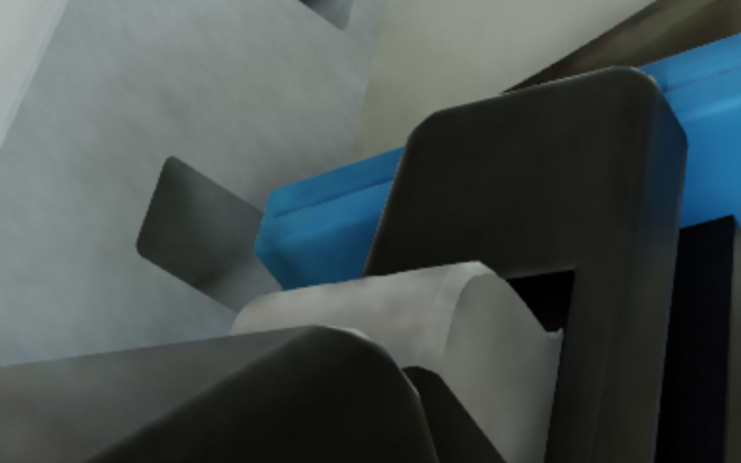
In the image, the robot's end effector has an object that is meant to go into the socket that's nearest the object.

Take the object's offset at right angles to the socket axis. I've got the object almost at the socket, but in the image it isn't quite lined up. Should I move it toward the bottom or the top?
top
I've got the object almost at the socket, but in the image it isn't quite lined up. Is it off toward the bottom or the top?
bottom
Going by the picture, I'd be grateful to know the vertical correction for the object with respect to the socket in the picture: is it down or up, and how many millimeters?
Up, 5 mm
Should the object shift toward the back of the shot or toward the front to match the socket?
Toward the front
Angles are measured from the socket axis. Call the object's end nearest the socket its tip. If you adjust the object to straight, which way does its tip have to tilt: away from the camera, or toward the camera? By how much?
Away from the camera, 16 degrees
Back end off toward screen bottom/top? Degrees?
Toward screen bottom, 8°
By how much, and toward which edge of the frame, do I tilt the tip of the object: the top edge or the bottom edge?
8° toward the bottom edge
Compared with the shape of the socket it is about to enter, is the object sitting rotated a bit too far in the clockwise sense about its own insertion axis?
Yes
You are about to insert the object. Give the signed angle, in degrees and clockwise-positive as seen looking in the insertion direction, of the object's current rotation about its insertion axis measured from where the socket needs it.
+7°
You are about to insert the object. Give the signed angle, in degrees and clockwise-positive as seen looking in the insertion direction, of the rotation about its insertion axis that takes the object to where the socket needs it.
-7°
